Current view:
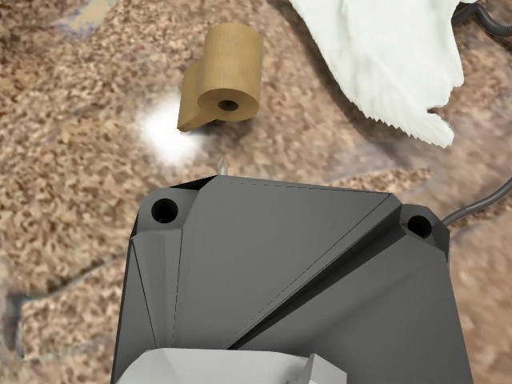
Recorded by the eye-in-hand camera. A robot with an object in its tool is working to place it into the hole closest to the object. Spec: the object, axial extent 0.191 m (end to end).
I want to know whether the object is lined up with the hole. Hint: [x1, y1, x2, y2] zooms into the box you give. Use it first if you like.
[150, 60, 280, 190]
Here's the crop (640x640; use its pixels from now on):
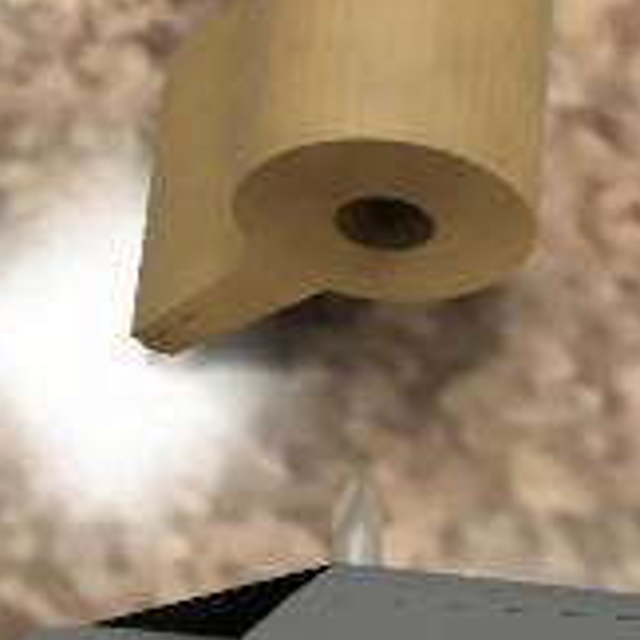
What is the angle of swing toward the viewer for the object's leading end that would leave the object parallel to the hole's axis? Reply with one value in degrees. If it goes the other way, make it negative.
17
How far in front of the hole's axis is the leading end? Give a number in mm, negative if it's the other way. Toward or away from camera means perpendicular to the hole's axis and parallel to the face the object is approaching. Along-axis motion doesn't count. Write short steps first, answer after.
Leading end at (358, 478), hole at (384, 224)
Gap along the axis ≈ 25.1 mm
Pushed straight in, it lands at (379, 261)
Its miss has a component of 36.6 px away from the viewer
Scale that way ≈ 5.05 px/mm
Offset = 36.6 / 5.05 = 7.2 mm
Final answer: -7.2
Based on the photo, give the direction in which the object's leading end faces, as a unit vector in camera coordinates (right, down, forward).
[-0.03, -0.79, 0.61]
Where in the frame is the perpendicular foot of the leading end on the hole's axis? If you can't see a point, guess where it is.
(364, 447)
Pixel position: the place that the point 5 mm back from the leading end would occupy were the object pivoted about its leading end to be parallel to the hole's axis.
(354, 523)
